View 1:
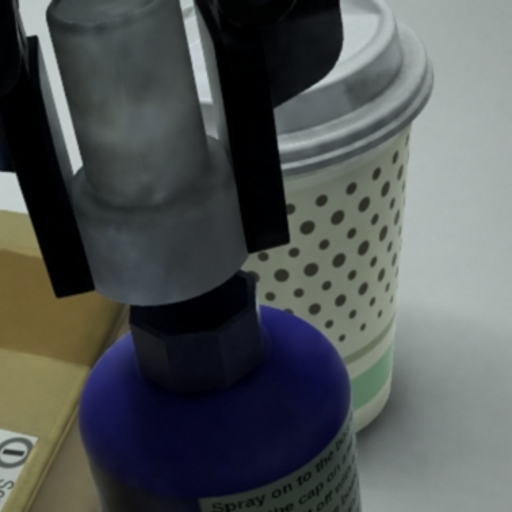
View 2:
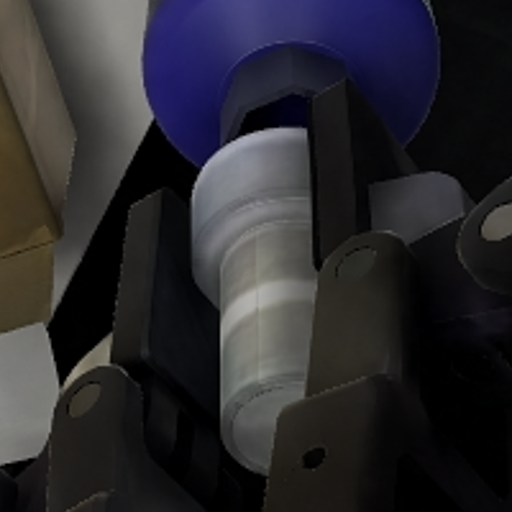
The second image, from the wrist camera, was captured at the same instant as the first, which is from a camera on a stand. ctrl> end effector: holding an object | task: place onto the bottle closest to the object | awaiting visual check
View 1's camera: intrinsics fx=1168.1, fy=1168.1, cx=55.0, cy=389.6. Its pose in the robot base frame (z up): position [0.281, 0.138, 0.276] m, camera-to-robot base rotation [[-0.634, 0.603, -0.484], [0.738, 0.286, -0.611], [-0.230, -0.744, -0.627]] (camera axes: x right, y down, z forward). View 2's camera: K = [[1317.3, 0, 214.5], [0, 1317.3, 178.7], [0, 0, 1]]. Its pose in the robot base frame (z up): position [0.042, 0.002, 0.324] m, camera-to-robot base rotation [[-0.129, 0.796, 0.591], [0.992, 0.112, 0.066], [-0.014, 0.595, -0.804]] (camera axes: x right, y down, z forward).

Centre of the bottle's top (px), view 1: [191, 299]
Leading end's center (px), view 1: [167, 252]
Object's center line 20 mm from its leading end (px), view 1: [143, 149]
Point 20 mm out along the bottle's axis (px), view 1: [172, 201]
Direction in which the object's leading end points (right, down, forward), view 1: [0.24, 0.73, 0.64]
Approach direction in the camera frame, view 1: [0.23, 0.74, 0.63]
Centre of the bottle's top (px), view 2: [295, 148]
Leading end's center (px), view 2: [287, 203]
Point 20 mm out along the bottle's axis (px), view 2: [300, 228]
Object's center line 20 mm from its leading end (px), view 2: [291, 294]
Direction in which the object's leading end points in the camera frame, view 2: [0.01, -0.61, 0.79]
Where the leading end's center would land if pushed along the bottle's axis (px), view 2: [285, 160]
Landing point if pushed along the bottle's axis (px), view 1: [178, 305]

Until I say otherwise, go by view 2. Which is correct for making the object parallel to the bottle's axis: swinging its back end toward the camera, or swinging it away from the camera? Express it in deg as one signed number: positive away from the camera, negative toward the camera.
-1.4

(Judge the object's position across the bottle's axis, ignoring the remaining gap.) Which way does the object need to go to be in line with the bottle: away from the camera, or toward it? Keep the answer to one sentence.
It needs to go toward the camera.
